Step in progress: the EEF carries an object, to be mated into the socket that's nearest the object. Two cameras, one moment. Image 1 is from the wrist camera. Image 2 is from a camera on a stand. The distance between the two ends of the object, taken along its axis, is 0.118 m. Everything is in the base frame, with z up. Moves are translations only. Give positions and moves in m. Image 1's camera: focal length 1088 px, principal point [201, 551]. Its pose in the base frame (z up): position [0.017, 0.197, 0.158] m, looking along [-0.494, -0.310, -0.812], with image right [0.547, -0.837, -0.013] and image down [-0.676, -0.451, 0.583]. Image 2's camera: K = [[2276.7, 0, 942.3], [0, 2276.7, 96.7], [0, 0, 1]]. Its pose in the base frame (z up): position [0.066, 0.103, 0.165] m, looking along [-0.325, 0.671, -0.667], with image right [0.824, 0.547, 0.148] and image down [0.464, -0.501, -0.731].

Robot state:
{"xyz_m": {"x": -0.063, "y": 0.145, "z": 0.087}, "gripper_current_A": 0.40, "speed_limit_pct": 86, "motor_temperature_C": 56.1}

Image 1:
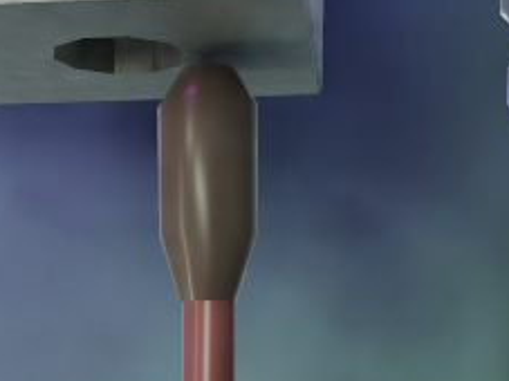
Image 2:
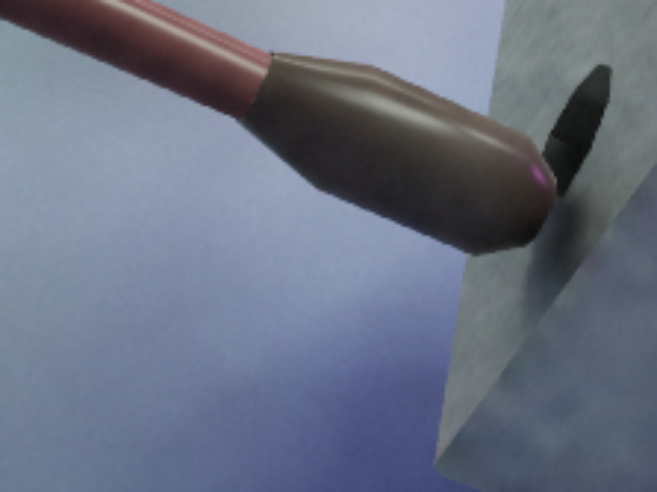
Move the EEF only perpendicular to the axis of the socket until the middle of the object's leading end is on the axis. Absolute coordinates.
{"x": -0.067, "y": 0.151, "z": 0.087}
